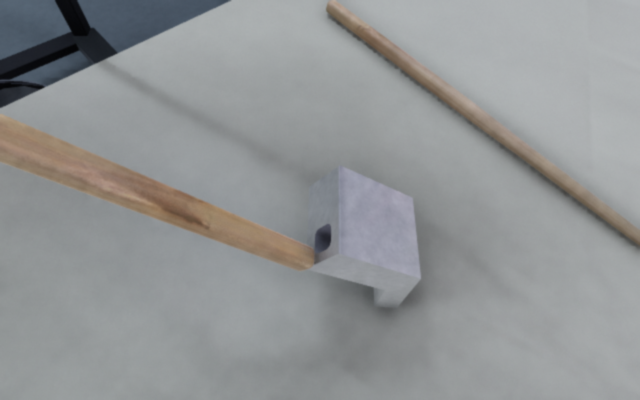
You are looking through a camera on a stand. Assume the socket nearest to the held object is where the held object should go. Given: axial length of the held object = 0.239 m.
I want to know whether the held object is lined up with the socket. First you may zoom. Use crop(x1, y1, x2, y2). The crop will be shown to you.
crop(230, 200, 360, 330)
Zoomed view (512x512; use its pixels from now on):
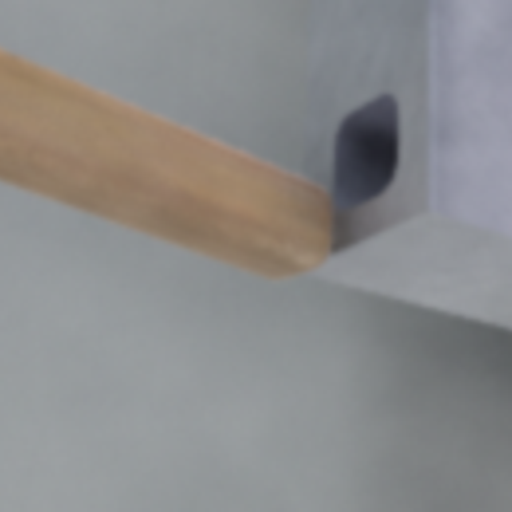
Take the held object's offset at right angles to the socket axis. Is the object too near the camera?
No
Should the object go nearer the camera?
Yes
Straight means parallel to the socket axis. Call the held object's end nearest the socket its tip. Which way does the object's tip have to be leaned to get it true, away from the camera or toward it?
Toward
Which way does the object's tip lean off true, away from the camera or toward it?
Away
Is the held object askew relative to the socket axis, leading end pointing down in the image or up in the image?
down
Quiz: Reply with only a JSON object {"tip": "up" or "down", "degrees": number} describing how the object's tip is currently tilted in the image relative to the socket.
{"tip": "down", "degrees": 5}
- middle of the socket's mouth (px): (365, 152)
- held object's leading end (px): (308, 237)
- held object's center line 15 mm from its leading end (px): (165, 181)
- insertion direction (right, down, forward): [0.80, 0.31, 0.51]
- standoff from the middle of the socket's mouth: 1.1 mm
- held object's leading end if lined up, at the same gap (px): (354, 148)
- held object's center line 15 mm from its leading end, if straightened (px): (146, 192)
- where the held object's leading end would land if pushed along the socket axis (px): (319, 240)
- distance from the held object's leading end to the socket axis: 8.3 mm
